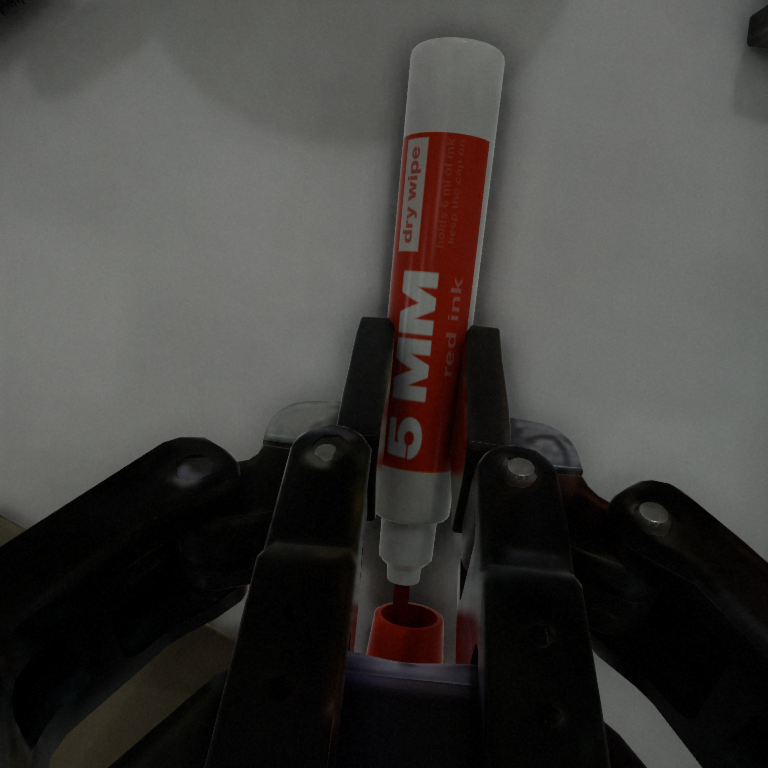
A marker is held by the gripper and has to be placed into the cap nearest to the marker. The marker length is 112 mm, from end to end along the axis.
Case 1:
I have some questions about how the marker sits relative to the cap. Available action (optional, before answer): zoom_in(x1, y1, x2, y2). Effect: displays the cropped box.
zoom_in(240, 440, 470, 670)
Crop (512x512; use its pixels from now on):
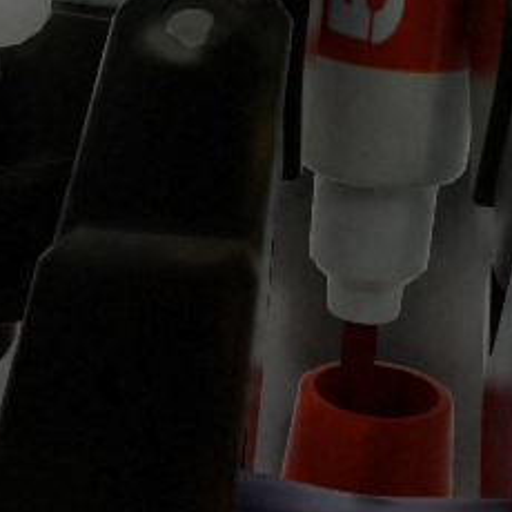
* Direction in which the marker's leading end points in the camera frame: [-0.10, 0.99, 0.11]
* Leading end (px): [356, 371]
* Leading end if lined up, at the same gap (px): [378, 367]
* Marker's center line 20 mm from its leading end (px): [377, 165]
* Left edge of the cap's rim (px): [313, 382]
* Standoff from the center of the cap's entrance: 2.3 mm
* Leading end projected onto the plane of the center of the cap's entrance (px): [353, 394]
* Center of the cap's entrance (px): [376, 390]
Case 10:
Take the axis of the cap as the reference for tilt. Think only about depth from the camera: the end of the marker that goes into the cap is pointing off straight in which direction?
Away from the camera
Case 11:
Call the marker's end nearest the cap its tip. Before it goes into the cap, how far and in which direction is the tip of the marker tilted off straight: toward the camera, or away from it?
2° away from the camera
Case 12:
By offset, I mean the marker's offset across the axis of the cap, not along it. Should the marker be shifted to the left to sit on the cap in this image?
No
